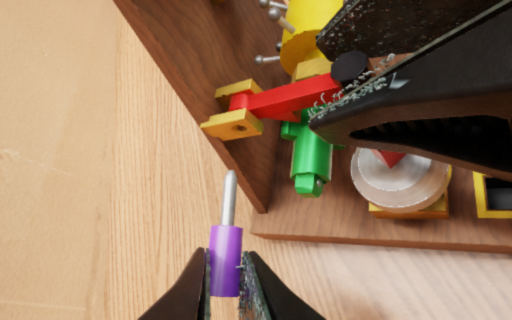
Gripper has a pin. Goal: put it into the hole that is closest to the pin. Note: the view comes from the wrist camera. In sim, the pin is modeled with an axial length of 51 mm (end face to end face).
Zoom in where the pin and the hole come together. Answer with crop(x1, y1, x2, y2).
crop(140, 70, 320, 250)
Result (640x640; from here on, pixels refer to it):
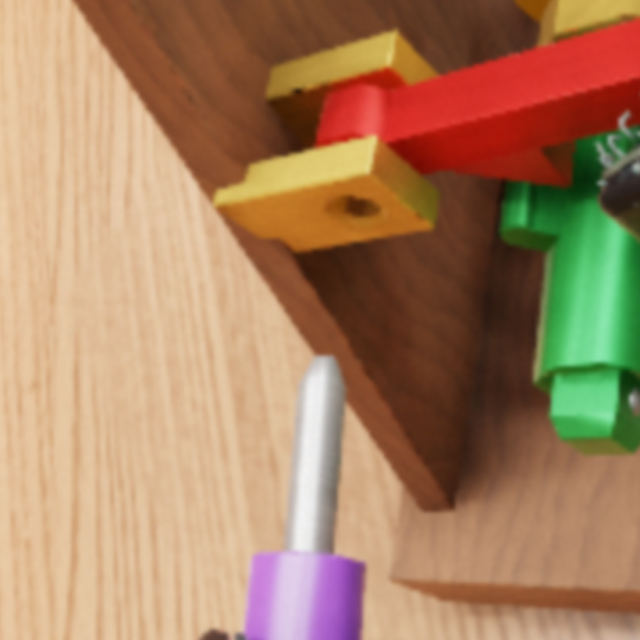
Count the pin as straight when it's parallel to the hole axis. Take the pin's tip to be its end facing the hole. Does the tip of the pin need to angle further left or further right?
Further right
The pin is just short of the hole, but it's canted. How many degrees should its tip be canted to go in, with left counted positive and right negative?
-6°
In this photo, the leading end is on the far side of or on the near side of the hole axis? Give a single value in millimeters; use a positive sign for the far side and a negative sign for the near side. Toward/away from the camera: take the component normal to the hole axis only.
-5.7
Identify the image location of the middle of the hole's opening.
(356, 211)
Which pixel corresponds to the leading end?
(324, 358)
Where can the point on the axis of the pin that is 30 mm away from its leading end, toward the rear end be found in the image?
(304, 604)
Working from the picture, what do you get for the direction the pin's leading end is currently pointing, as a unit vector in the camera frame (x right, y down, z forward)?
[0.05, -0.93, 0.36]
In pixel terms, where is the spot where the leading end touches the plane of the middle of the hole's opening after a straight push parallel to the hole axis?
(356, 191)
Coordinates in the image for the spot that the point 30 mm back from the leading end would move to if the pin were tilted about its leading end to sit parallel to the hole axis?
(278, 601)
